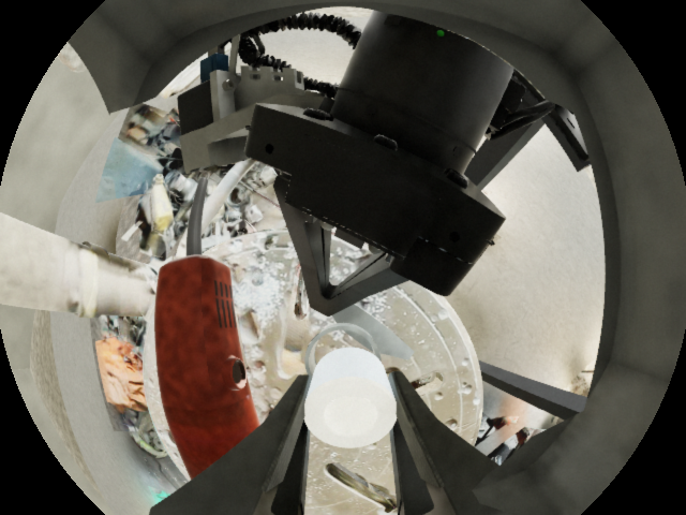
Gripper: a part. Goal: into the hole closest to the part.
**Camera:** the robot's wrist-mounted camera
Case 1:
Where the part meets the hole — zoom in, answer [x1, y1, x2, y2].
[270, 270, 420, 420]
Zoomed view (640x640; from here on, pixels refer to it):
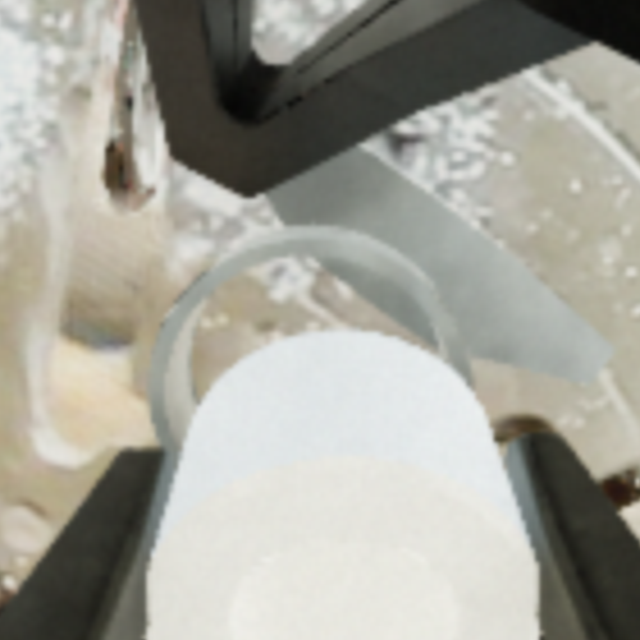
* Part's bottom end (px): [339, 464]
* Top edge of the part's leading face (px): [340, 325]
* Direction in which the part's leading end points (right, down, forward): [0.01, 0.01, 1.00]
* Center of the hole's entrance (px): [309, 397]
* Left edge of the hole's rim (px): [164, 393]
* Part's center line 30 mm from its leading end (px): [343, 618]
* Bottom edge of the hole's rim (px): [309, 531]
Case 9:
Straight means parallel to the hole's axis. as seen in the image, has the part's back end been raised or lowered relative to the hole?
it's been lowered.
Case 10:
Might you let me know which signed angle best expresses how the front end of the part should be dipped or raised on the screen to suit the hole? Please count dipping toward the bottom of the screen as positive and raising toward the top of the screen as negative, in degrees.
+11°
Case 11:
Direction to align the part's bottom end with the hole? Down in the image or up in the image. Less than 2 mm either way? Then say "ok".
Up
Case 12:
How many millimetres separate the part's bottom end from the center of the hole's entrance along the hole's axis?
Unclear when looking along the axis: probably 6 to 20 mm. A look from the side would help.
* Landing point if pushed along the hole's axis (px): [339, 443]
